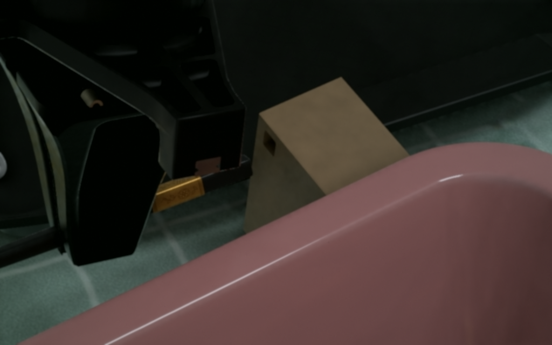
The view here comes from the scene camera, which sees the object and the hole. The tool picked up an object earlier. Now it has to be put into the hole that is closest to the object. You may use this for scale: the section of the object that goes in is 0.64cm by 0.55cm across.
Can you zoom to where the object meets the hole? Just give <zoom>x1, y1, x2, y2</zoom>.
<zoom>170, 100, 300, 230</zoom>
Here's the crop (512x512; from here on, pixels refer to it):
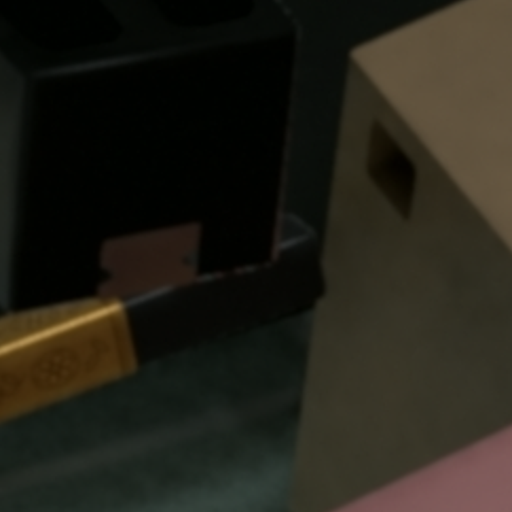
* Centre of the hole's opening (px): [391, 170]
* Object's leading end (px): [312, 253]
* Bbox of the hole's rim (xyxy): [364, 113, 417, 226]
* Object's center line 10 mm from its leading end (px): [204, 293]
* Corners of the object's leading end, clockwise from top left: [291, 208], [318, 230], [332, 298], [305, 276]
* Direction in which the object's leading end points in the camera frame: [0.89, -0.34, 0.31]
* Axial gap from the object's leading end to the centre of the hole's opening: 8.0 mm
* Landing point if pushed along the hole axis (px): [391, 216]

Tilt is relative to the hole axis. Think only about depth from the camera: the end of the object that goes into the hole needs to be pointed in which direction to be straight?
Away from the camera

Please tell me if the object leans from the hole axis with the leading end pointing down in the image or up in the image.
Down

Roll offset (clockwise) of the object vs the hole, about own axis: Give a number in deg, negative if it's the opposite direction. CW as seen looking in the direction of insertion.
-29

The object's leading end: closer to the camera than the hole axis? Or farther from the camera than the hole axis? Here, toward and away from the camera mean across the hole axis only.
Farther
